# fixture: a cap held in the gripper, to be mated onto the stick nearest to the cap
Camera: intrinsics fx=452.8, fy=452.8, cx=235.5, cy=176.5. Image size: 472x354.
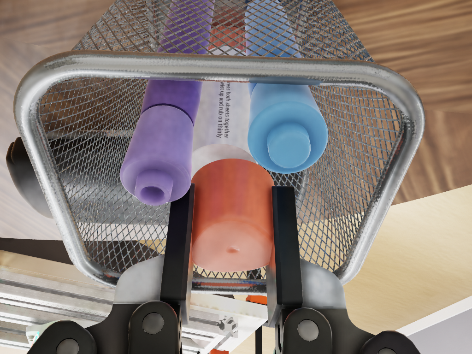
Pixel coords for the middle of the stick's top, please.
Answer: [220, 171]

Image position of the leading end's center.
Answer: [232, 189]

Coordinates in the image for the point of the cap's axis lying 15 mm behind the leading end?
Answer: [232, 224]

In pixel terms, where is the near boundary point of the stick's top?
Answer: [221, 143]

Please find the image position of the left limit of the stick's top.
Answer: [182, 170]

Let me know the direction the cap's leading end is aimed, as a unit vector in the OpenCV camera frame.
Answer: [-0.01, -0.70, 0.72]

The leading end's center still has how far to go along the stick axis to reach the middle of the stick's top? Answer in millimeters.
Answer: 10.8 mm

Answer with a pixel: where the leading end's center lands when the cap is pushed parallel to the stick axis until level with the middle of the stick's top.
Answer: [232, 166]

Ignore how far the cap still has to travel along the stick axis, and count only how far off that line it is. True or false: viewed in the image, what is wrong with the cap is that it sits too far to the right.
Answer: True

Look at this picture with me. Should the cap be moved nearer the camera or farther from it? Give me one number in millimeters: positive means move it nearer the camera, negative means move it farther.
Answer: -2.8 mm
